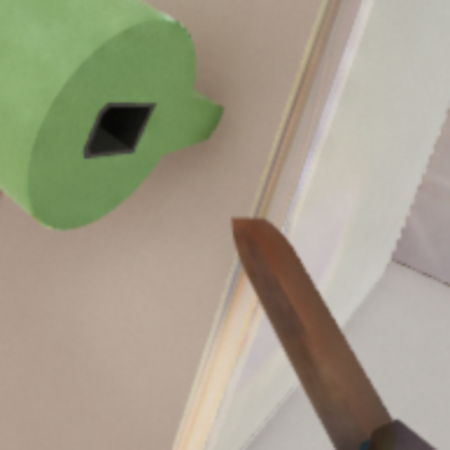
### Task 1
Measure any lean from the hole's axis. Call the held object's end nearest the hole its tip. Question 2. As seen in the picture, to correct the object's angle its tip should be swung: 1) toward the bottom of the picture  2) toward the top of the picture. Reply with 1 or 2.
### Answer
1
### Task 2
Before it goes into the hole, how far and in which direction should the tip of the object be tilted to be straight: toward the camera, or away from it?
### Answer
4.7° toward the camera
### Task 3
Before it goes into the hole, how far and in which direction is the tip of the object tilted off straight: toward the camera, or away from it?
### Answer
4.7° away from the camera
